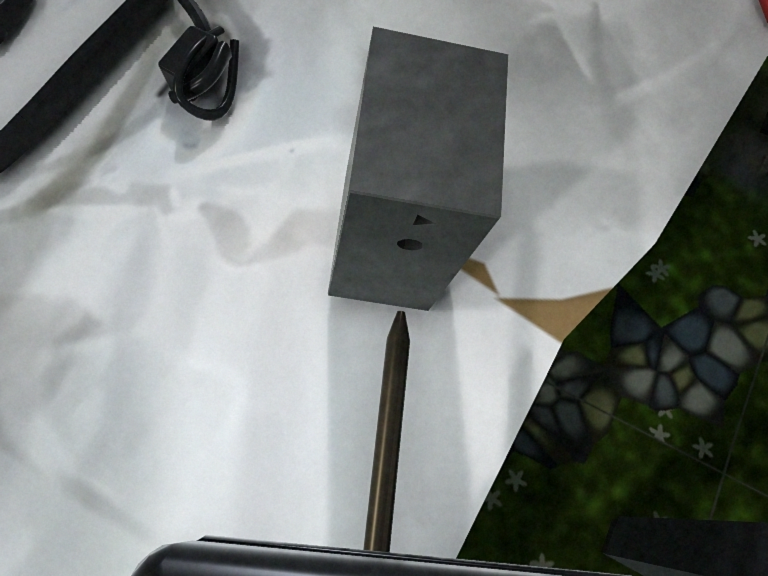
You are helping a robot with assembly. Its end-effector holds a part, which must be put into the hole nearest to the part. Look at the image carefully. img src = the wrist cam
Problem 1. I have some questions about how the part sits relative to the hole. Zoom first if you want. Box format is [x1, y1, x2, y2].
[250, 190, 480, 420]
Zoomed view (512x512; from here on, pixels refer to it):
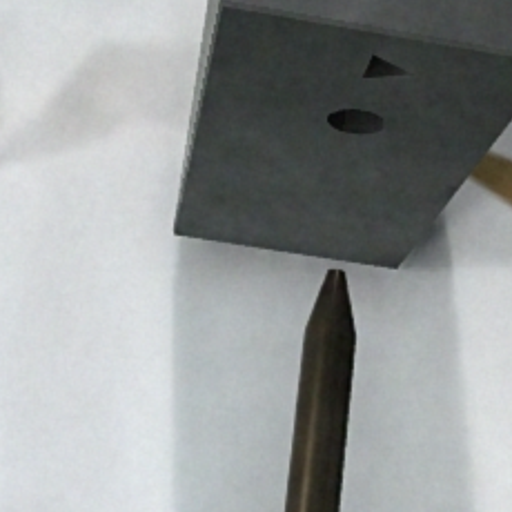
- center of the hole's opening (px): (356, 122)
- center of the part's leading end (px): (336, 271)
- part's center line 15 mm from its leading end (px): (322, 408)
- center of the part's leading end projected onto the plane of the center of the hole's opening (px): (351, 129)
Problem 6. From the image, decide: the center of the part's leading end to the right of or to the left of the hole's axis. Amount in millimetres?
left, 0.5 mm
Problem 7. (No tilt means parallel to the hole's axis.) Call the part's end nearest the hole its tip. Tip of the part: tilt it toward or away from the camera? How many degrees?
Away, 2.8°
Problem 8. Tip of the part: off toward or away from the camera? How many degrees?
Toward, 2.8°
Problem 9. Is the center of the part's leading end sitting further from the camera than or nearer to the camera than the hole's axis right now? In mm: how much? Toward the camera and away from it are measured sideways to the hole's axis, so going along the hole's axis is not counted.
further, 2.2 mm
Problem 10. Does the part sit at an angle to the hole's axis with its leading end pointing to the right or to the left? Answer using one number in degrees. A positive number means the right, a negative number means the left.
-0.1
